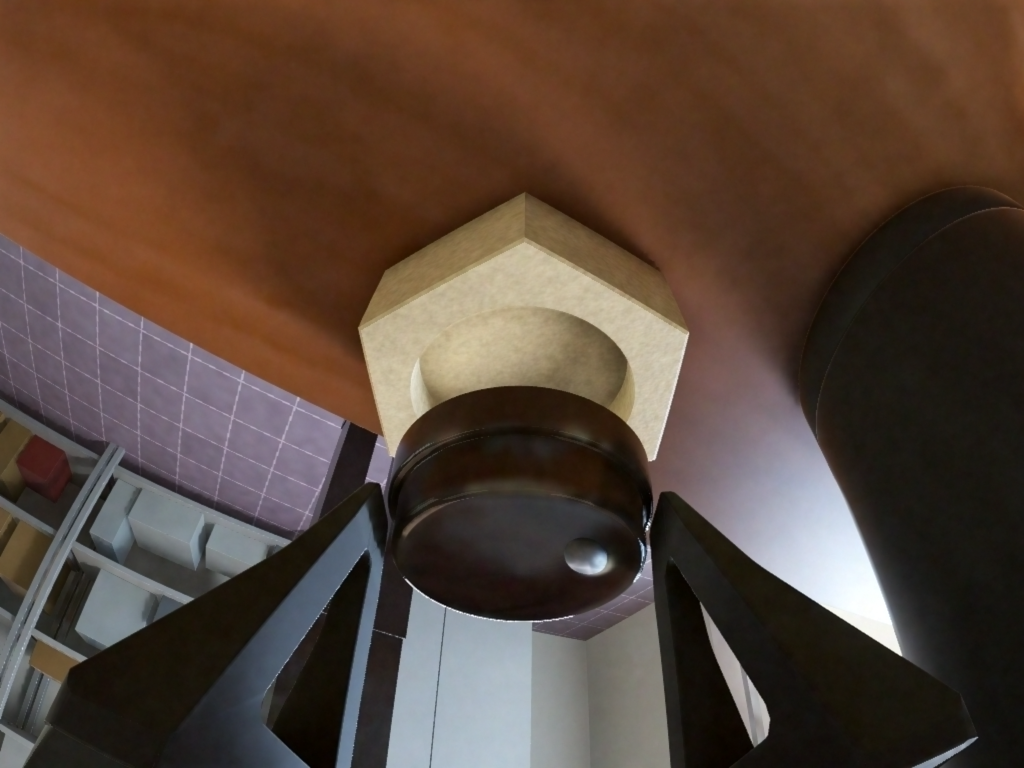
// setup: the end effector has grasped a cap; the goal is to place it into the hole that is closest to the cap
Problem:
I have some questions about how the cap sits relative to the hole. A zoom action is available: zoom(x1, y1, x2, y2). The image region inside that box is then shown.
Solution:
zoom(300, 200, 780, 680)
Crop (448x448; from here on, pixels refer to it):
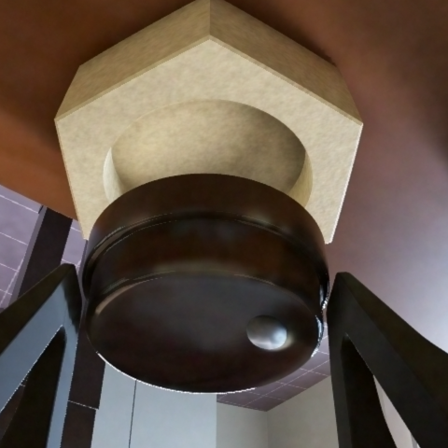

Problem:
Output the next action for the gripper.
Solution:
Swing the cap's back end 3° away from the camera, pivoting on its leading end. Then slide it straight in.

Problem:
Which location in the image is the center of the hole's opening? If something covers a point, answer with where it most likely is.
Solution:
[207, 188]

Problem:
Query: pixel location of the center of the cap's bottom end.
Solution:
[206, 267]

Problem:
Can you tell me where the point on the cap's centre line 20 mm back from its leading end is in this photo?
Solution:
[204, 332]

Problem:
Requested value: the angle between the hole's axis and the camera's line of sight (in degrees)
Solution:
43°

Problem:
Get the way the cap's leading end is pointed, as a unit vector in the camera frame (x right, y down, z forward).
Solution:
[0.04, -0.61, 0.79]

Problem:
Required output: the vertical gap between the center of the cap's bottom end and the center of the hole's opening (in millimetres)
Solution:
29.9 mm

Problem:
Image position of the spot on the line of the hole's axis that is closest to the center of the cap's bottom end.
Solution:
[206, 267]

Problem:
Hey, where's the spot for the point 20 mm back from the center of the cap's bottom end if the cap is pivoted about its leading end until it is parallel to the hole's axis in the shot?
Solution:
[204, 334]

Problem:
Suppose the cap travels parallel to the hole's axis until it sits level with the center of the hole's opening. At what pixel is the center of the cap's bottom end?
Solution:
[207, 189]
